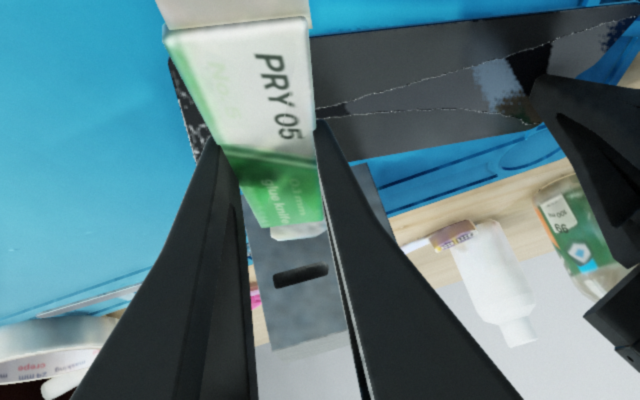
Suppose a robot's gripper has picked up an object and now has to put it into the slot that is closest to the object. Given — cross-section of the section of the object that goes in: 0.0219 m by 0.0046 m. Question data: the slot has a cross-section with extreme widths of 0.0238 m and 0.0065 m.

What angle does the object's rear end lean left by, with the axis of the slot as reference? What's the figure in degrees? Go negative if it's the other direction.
0
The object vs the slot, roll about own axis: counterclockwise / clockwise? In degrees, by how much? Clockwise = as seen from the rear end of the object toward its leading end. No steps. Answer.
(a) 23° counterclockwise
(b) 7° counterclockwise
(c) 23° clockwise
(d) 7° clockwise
d
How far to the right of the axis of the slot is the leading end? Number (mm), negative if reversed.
2
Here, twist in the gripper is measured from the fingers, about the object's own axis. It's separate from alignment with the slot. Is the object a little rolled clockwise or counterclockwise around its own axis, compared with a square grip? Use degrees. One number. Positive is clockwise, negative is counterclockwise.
0
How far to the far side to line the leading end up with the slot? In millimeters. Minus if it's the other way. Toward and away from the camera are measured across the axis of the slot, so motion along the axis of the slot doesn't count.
-6
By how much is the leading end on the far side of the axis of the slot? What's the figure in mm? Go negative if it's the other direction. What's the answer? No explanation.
6
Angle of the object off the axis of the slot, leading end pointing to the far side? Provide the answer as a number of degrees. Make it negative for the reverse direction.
0
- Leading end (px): [298, 238]
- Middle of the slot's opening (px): [301, 274]
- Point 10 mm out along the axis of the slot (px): [299, 267]
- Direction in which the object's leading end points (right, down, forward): [0.04, 0.43, 0.90]
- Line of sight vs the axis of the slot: 16°
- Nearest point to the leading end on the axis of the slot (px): [296, 256]
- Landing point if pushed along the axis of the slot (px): [303, 258]
